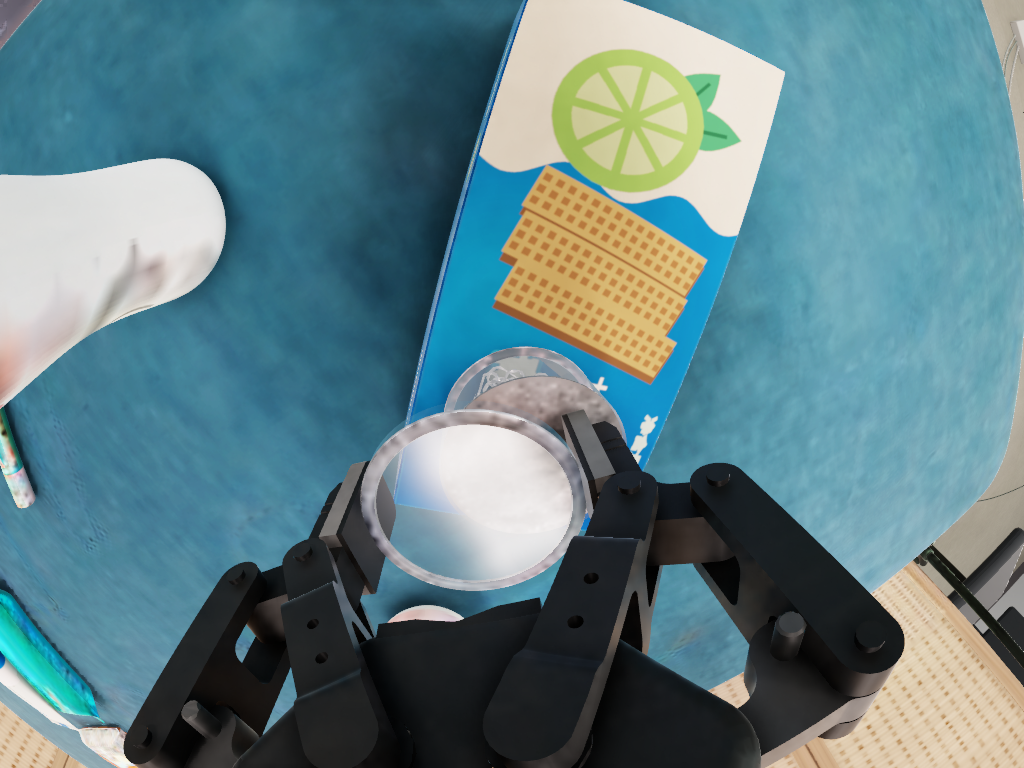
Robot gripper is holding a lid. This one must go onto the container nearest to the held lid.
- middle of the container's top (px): (534, 463)
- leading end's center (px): (473, 500)
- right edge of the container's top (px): (626, 442)
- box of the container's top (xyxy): [438, 374, 625, 535]
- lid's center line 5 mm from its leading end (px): (473, 511)
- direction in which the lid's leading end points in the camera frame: [-0.07, -0.38, 0.92]
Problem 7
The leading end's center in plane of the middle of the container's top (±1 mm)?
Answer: no
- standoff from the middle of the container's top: 15.4 mm
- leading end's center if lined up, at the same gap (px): (544, 492)
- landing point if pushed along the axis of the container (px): (470, 469)
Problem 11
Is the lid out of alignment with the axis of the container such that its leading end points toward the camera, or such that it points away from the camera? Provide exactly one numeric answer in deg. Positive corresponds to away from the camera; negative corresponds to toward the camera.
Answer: 1.3
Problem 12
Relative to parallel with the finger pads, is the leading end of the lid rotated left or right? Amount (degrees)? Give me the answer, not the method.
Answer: left, 0.8 deg
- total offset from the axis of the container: 19.7 mm
